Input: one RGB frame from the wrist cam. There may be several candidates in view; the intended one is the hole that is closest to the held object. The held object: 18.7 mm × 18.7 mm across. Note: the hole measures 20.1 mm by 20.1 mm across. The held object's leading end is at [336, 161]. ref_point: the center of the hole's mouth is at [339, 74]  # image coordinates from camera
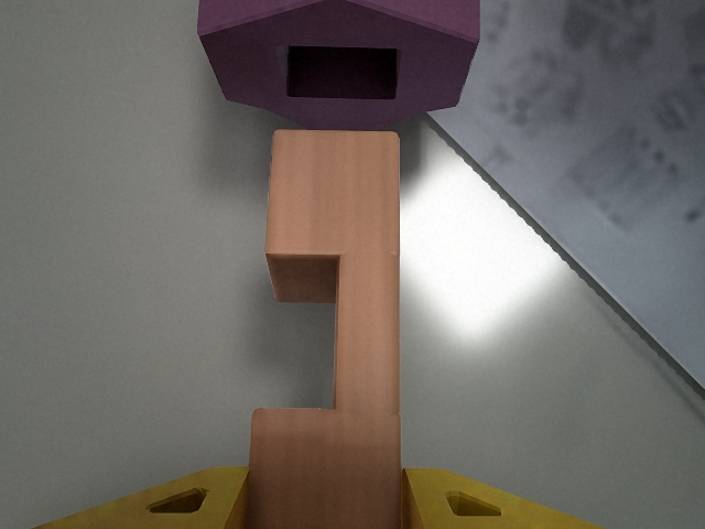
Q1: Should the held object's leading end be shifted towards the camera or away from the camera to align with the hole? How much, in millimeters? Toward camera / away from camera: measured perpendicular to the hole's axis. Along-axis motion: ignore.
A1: 6.8 mm away
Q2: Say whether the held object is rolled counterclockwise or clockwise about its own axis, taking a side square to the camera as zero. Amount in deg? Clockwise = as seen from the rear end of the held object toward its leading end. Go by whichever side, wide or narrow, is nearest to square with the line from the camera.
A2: 2° counterclockwise
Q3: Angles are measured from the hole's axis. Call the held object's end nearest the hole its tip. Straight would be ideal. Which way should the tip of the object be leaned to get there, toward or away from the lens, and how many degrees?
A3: Toward the lens, 14°
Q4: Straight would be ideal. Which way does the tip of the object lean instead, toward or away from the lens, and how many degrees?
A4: Away from the lens, 14°
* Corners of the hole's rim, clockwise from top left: [274, 45], [402, 48], [395, 99], [286, 96]
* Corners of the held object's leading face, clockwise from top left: [272, 126], [399, 128], [392, 192], [282, 190]
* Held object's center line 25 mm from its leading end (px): [332, 310]
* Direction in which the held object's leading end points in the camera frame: [0.02, -0.91, 0.41]
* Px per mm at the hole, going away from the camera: 2.5
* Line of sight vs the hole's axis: 65°
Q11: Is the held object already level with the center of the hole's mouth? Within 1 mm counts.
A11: No
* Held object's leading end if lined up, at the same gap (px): [336, 174]
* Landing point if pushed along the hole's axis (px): [340, 56]
